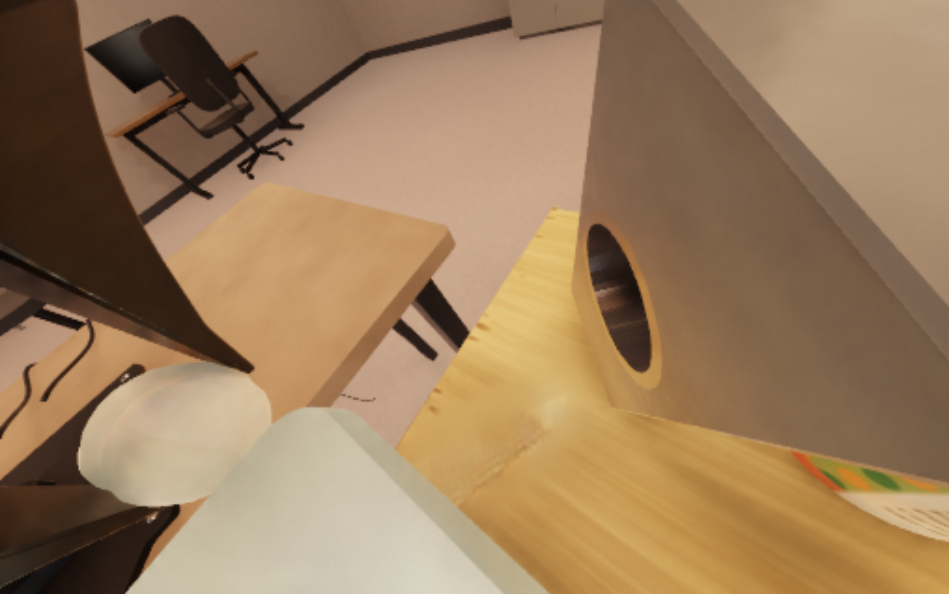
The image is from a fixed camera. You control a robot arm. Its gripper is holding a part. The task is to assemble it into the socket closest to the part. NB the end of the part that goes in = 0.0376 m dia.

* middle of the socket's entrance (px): [612, 297]
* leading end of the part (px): [220, 450]
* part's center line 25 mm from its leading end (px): [191, 428]
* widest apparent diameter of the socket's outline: 156 px
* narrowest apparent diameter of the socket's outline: 44 px
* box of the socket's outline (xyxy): [587, 223, 651, 372]
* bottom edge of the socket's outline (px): [639, 373]
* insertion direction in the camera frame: [0.95, -0.26, -0.18]
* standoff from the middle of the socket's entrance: 115.3 mm
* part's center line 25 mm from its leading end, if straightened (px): [154, 464]
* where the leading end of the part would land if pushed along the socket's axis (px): [650, 359]
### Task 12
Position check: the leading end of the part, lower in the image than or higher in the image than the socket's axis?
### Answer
lower
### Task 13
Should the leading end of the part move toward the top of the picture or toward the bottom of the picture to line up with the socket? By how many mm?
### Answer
15.8 mm up
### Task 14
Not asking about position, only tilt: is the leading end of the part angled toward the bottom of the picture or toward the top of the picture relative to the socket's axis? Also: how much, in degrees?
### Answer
18° down
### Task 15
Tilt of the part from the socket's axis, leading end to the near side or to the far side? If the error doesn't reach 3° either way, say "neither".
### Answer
near side
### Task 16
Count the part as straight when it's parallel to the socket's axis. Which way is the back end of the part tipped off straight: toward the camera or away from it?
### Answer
The back end is tipped away from the camera.
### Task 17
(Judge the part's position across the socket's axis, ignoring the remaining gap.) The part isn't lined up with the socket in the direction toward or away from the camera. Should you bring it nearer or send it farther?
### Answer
Farther
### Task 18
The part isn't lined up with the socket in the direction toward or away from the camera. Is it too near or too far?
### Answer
Too near
